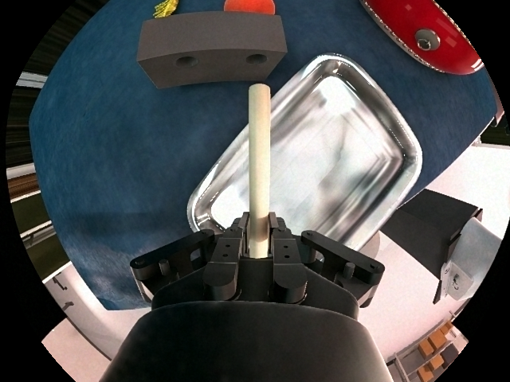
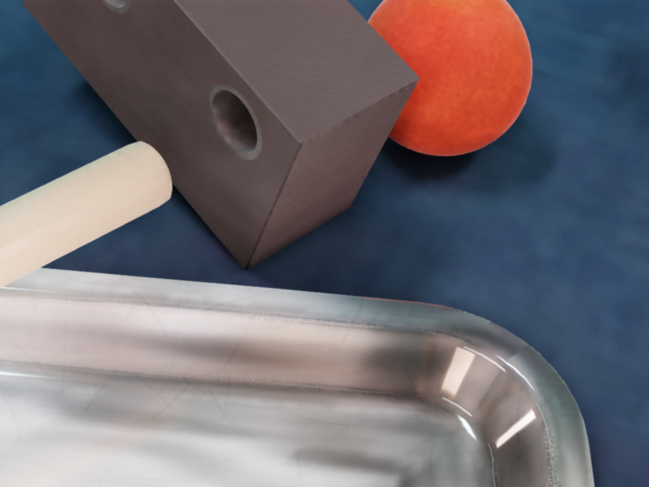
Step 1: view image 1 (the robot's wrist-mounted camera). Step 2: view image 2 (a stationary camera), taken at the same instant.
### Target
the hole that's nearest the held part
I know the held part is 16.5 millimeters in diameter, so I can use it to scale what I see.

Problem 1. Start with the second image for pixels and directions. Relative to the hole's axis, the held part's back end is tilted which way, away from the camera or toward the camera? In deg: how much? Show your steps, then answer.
If it were straight, the held part would be seen about 64° from end-on
It's seen about 70° from end-on
Its back end leans 70 - 64 = 6° away from the camera, so its leading end points toward the camera
Answer: away, 6°
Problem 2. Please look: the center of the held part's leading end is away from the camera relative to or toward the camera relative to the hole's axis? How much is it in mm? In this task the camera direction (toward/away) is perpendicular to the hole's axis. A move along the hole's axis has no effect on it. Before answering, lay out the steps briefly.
The second image: leading end at [160, 167], hole at [234, 122]
The first image: leading end at [259, 85], hole at [256, 59]
Let g be the gap along the axis, d the offset away from the second image's camera, and s the offset downward in the second image
s ≈ 1.4 mm
In the second image it looks 21.2 mm out along the axis: 0.86 g + 0.51 d = 21.2
In the first image it looks 0.2 mm across the axis (right is positive): -0.67 d + 0.74 s = 0.2
Solving: g = 23.9 mm, d = 1.2 mm
Answer: away, 1.2 mm
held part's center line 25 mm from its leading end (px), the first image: [259, 115]
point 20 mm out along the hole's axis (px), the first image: [258, 80]
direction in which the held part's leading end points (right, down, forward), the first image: [0.00, -0.96, -0.28]
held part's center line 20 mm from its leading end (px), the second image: [88, 203]
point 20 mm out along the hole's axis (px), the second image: [171, 154]
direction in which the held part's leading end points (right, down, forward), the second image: [0.79, -0.45, 0.43]
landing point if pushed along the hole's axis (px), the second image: [234, 128]
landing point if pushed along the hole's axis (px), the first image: [256, 60]
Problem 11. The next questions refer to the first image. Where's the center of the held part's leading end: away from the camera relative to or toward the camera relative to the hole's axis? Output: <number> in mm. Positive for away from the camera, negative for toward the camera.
1.9
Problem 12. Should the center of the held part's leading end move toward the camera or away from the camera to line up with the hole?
toward
